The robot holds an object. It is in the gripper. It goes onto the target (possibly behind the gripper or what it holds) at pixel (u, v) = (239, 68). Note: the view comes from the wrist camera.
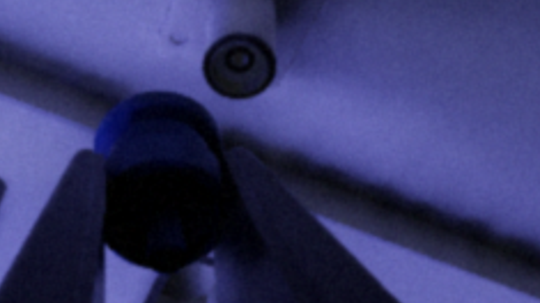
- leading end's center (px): (157, 146)
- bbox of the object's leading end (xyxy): [93, 88, 221, 199]
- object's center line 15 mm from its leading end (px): (166, 221)
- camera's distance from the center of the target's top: 10.2 cm
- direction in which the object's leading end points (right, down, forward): [-0.03, -0.54, 0.84]
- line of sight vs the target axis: 27.7°
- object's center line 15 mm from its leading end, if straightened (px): (142, 226)
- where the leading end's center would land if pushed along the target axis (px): (162, 118)
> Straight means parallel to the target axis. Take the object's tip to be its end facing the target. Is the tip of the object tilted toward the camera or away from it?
away
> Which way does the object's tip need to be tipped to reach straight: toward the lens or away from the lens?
Toward the lens, by 3.6°.
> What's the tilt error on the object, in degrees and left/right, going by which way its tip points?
8.9° left
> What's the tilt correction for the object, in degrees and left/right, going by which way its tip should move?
8.9° right
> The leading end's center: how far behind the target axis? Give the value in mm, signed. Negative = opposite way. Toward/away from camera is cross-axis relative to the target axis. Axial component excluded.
8
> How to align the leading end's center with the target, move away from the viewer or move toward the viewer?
toward
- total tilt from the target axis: 9.6°
